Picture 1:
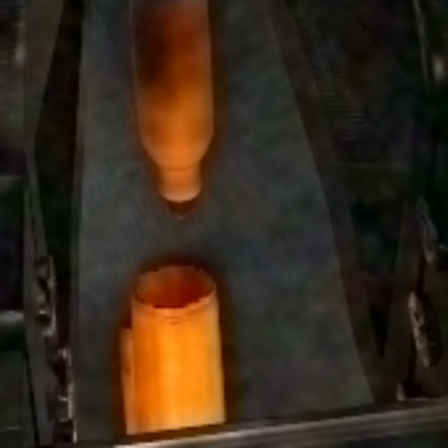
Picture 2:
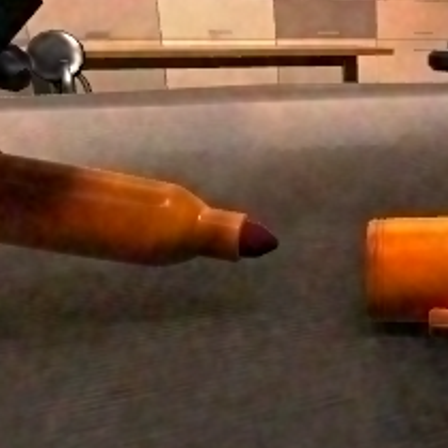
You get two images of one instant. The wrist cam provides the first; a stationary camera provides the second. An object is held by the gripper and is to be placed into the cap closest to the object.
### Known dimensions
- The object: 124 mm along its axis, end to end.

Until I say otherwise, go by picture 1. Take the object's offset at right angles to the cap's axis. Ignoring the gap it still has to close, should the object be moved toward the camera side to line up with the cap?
No
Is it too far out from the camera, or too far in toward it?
Too far in toward the camera, 3 mm.
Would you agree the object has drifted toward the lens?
Yes
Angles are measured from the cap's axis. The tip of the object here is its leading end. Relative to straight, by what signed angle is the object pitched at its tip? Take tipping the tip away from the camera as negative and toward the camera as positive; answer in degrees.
-11°
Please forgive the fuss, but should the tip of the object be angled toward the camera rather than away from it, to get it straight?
Yes
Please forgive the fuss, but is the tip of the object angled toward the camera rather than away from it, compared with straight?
No
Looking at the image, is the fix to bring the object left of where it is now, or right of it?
The fix is to bring it left.
